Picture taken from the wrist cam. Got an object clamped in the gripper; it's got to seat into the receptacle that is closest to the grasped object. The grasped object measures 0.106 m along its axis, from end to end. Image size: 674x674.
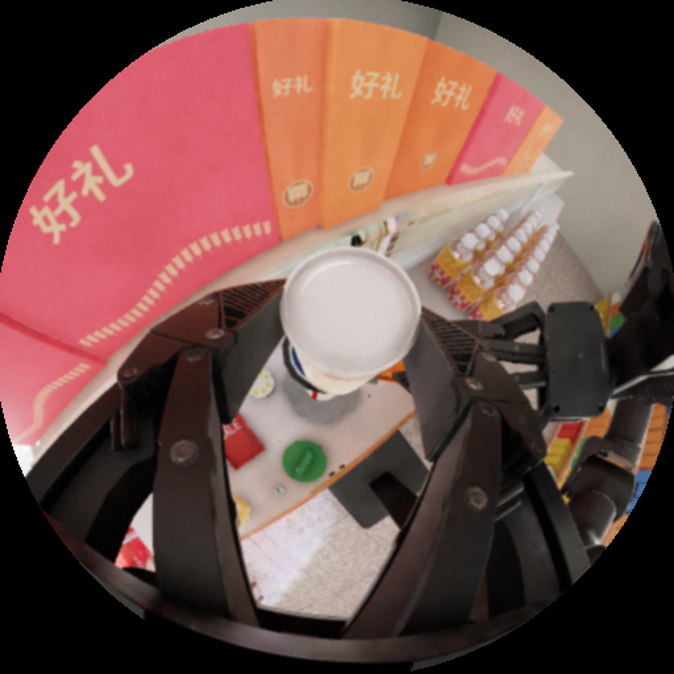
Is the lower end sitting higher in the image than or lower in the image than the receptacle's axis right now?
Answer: Lower
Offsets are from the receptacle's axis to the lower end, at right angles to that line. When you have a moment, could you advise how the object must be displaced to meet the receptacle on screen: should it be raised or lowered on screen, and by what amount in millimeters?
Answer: Raised, 10.1 mm
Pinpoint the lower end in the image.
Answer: (337, 358)
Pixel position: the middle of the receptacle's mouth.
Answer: (326, 348)
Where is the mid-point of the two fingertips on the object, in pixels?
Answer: (349, 310)
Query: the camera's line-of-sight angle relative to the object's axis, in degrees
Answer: 13 deg
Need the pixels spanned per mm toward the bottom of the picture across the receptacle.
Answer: 1.1
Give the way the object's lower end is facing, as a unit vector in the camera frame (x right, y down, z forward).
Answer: [-0.06, 0.31, 0.95]
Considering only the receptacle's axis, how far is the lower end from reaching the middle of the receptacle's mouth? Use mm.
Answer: Hard to tell from nearly end-on: about 0 to 17 mm. A side view would help.
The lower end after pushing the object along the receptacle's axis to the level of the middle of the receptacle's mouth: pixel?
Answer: (336, 359)
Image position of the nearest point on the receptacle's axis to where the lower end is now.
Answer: (326, 346)
